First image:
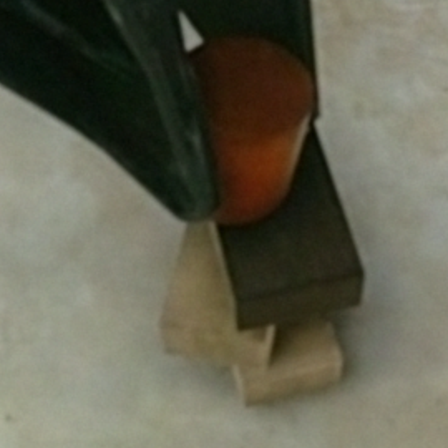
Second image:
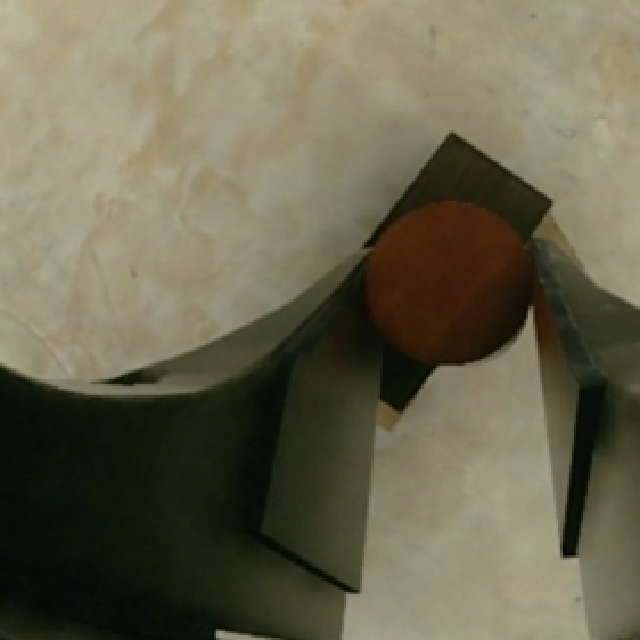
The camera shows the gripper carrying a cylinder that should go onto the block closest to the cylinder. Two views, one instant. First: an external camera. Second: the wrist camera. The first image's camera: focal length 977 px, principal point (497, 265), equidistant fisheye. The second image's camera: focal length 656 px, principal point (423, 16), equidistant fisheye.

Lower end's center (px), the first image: (225, 172)
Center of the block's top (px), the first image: (269, 179)
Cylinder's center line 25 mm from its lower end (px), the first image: (241, 97)
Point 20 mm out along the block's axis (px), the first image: (270, 124)
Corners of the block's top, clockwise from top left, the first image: (184, 96), (301, 76), (367, 274), (233, 303)
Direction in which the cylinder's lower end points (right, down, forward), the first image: [-0.34, 0.55, 0.76]
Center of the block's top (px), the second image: (426, 270)
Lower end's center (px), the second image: (461, 300)
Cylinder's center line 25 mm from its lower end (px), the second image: (450, 285)
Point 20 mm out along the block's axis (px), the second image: (426, 264)
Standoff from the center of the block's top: 4.1 mm
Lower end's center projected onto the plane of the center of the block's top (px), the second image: (460, 301)
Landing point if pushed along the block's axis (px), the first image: (225, 183)
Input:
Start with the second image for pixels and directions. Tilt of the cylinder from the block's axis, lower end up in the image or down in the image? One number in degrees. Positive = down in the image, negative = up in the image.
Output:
6
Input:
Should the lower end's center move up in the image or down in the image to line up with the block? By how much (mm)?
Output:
Up, 7.1 mm
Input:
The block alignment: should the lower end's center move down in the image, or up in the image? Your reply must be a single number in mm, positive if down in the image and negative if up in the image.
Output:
-7.1
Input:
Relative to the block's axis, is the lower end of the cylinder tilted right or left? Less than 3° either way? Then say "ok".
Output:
Right
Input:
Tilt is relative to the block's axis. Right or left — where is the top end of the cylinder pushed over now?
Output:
It is pushed over to the left.
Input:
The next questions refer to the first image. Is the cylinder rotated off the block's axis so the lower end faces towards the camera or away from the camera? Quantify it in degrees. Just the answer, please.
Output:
Towards, 1°
